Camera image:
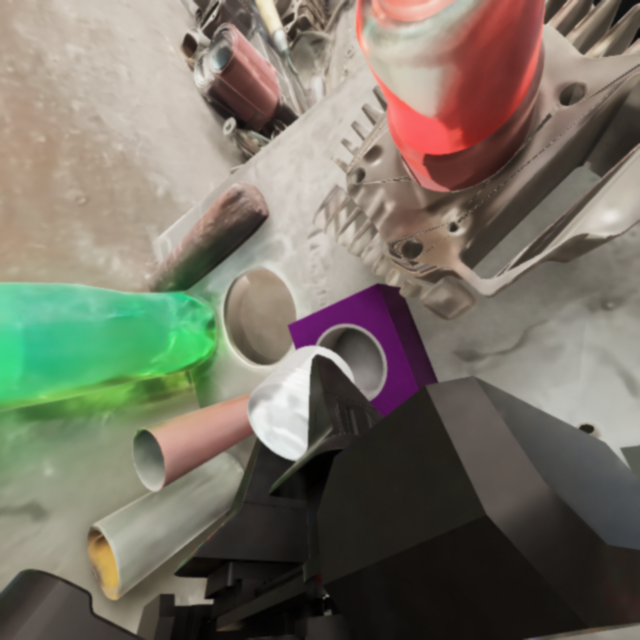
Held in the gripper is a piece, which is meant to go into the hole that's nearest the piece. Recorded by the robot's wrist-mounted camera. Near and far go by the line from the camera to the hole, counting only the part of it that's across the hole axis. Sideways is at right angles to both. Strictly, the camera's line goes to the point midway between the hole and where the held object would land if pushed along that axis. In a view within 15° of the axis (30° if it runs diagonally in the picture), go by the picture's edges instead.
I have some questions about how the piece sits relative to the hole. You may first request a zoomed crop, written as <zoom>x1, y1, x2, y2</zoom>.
<zoom>230, 320, 420, 510</zoom>
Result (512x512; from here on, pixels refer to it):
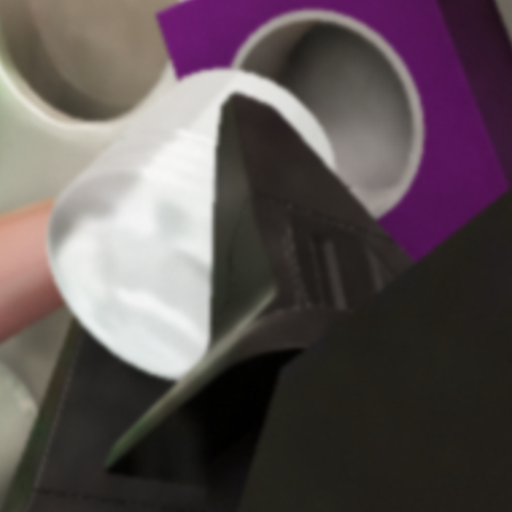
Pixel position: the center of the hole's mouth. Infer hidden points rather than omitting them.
(316, 119)
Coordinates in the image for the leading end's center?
(239, 159)
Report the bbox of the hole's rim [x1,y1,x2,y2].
[231, 20, 413, 220]
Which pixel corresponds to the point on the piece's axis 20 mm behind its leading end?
(203, 210)
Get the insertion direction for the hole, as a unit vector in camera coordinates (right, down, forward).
[0.52, -0.05, 0.85]
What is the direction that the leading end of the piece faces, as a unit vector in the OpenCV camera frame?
[0.36, -0.33, 0.88]
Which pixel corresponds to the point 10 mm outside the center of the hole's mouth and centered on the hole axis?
(295, 128)
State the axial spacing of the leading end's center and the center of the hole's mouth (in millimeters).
13.6
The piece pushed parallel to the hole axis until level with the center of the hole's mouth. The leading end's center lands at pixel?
(269, 146)
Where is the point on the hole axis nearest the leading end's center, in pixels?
(288, 131)
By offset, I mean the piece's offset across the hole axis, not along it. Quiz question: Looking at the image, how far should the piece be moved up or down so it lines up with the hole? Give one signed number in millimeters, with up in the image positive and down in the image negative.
+1.3 mm
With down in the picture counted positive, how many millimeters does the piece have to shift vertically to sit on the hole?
-1.3 mm
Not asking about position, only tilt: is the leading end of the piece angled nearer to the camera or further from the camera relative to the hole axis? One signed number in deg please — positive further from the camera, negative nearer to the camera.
1
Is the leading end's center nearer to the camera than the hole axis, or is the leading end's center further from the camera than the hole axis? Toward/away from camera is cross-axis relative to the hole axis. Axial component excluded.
Further
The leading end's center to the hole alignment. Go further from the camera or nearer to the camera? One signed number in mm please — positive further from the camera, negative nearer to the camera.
-14.4
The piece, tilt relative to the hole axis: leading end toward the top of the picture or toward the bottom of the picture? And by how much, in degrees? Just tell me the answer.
18° up
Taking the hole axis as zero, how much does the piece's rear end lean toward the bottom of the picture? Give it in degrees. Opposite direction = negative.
18
